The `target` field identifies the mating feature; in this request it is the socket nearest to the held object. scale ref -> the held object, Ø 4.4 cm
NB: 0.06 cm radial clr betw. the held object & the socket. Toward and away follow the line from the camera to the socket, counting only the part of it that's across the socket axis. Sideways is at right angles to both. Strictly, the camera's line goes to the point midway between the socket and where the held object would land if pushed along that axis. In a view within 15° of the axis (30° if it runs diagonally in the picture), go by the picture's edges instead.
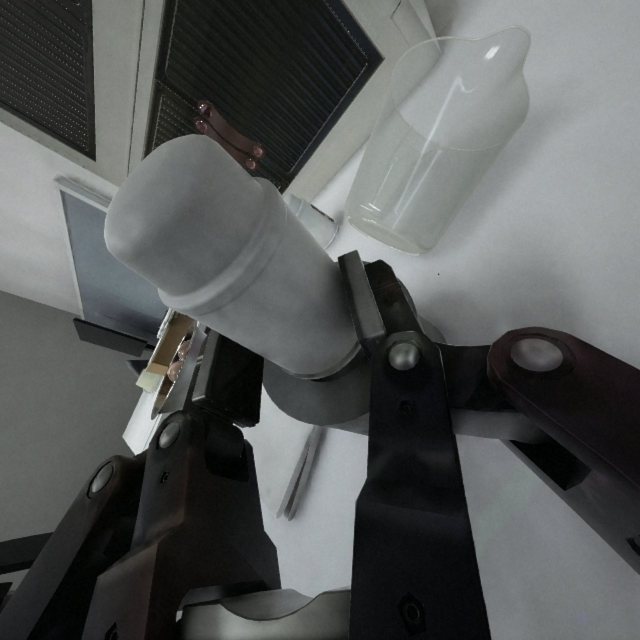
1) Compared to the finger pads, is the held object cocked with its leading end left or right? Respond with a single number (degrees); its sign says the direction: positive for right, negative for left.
5
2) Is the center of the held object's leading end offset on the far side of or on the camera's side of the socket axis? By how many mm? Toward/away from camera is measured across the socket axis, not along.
camera's side, 3.6 mm
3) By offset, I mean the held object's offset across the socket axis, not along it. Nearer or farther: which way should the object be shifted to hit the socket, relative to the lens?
Farther
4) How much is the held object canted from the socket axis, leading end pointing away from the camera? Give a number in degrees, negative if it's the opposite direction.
1
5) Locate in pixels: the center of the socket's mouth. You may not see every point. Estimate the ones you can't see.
(325, 331)
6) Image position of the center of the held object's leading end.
(317, 325)
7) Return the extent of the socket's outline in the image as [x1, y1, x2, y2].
[284, 288, 374, 381]
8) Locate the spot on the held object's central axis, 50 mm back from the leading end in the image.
(223, 247)
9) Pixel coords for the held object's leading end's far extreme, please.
(288, 300)
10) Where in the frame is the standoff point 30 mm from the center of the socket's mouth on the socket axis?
(288, 299)
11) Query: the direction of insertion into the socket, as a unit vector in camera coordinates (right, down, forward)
[0.46, 0.41, 0.78]
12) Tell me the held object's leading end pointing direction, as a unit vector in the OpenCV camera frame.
[0.46, 0.40, 0.79]
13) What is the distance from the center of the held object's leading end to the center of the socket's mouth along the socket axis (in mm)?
12.1 mm
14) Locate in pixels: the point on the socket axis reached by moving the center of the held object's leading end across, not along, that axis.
(312, 320)
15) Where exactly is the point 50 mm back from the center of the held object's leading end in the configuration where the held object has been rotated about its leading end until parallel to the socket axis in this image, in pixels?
(223, 245)
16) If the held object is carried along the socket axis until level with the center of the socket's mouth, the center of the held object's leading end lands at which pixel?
(330, 336)
